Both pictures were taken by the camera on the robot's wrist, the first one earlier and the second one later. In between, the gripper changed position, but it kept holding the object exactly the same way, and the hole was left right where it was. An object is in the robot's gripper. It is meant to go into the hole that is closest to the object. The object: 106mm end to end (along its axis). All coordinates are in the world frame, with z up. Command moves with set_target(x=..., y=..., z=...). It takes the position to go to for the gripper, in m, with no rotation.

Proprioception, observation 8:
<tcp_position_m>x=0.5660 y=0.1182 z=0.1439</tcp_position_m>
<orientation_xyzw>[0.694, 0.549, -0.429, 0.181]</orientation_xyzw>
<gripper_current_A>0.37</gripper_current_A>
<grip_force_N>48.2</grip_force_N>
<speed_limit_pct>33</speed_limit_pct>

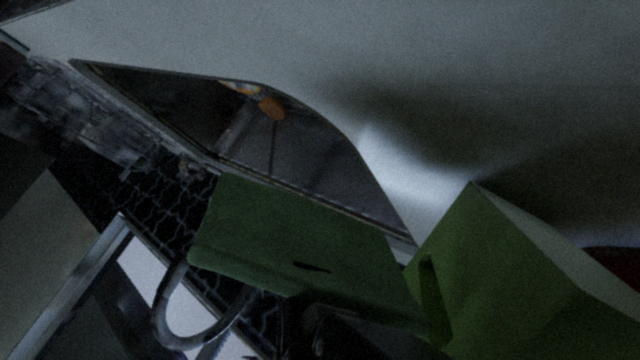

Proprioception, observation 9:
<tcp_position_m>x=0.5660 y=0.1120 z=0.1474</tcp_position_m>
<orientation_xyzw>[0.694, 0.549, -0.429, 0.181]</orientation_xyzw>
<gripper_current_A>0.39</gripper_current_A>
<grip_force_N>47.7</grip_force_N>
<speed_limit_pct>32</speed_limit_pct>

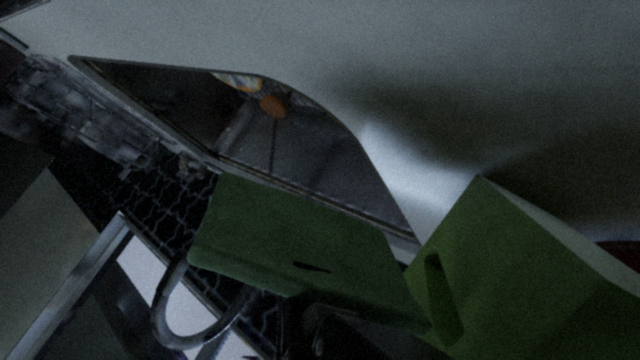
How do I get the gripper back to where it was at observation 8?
set_target(x=0.5660, y=0.1182, z=0.1439)
